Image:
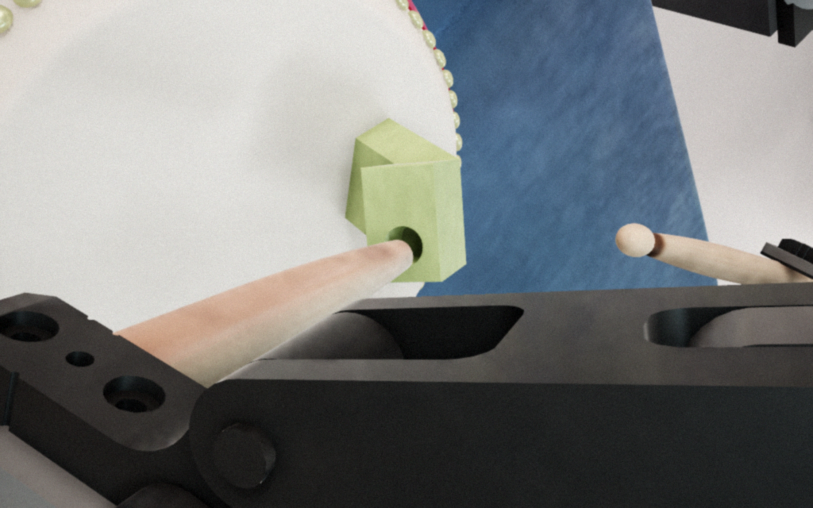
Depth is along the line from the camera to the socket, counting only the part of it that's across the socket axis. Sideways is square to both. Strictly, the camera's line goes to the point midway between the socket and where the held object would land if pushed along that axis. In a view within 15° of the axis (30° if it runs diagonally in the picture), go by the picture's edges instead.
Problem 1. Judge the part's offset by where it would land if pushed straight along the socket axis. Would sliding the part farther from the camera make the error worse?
No
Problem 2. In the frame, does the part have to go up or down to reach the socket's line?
It has to go up in the frame.
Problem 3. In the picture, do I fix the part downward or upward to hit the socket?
Fix it upward in the picture.
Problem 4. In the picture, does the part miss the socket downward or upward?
It misses downward in the picture.
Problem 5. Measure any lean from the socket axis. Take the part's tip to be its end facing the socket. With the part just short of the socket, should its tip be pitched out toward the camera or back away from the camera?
Back away from the camera
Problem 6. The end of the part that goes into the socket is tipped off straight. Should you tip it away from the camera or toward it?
away
